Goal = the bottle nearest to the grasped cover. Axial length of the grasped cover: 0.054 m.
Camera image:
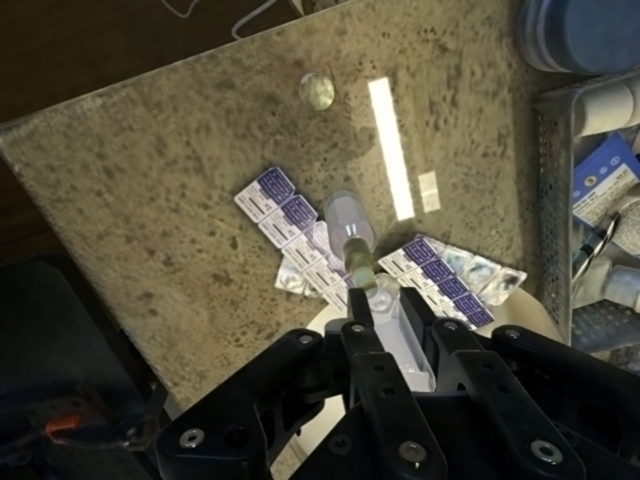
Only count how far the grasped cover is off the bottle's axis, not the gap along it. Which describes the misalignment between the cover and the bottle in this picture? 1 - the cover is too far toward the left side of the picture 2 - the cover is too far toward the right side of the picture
2
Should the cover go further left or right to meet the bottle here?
left
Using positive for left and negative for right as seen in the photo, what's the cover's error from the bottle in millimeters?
-3 mm
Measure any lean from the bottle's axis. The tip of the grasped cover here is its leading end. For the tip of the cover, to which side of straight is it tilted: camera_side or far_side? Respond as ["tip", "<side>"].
["tip", "far_side"]
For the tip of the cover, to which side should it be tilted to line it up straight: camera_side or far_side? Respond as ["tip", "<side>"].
["tip", "camera_side"]
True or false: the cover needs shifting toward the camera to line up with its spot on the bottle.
False
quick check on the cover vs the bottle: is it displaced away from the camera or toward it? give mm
toward the camera, 2 mm
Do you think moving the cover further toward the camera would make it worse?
Yes
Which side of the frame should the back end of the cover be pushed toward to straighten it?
Left
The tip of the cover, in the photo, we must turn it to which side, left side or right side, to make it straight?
right
